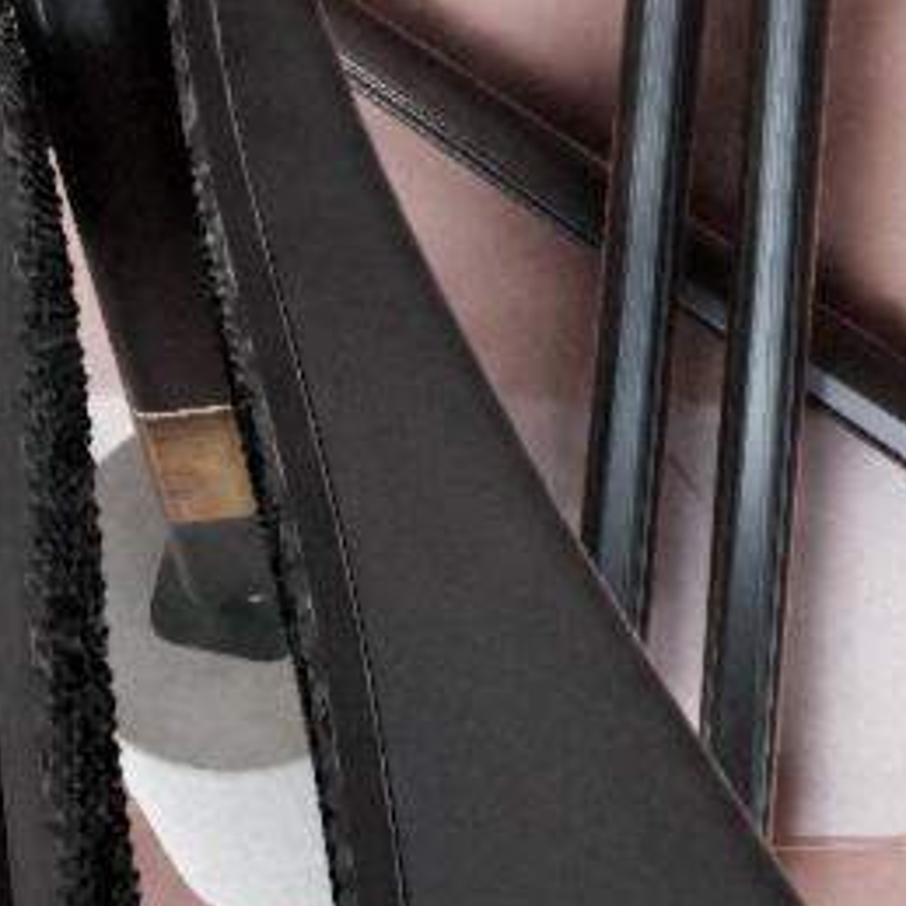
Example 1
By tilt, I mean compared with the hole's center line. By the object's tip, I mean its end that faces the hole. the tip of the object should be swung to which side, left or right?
right

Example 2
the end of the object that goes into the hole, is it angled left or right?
left

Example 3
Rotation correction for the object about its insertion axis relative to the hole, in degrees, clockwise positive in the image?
+19.2

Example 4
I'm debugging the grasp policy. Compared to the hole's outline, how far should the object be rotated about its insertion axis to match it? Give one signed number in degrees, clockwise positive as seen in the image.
19.2°

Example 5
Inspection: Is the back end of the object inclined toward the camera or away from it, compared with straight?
The back end is inclined 4.4° toward the camera.

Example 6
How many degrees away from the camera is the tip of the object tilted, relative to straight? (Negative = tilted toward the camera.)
4.4°
